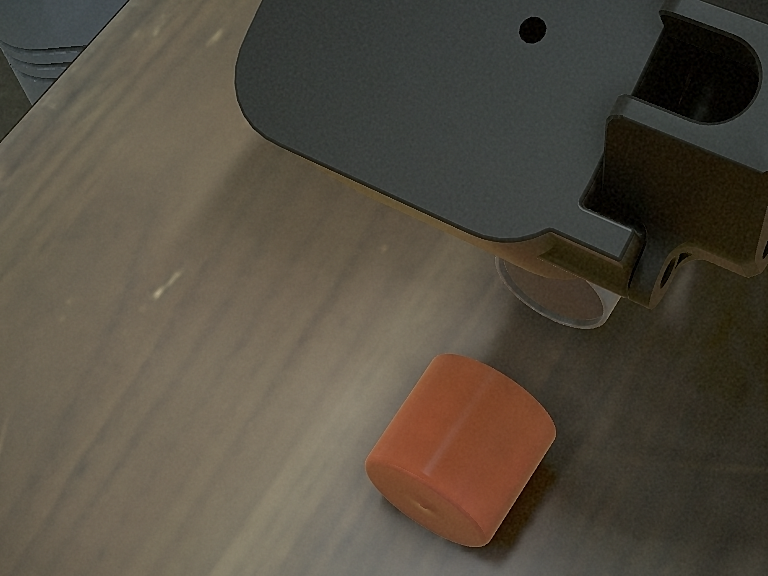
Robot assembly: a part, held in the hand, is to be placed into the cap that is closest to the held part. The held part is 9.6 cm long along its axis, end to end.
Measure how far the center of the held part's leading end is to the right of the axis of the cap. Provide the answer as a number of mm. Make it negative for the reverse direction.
-2.6
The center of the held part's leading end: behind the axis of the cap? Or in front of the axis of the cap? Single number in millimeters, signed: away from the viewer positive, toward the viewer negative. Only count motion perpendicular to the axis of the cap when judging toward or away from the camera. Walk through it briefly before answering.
Leading end at (550, 288), cap at (493, 399)
Gap along the axis ≈ 23.1 mm
Pushed straight in, it lands at (488, 381)
Its miss has a component of 12.7 px toward the viewer
Scale that way ≈ 1.95 px/mm
Offset = 12.7 / 1.95 = 6.5 mm
Answer: -6.5
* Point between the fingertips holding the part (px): (675, 134)
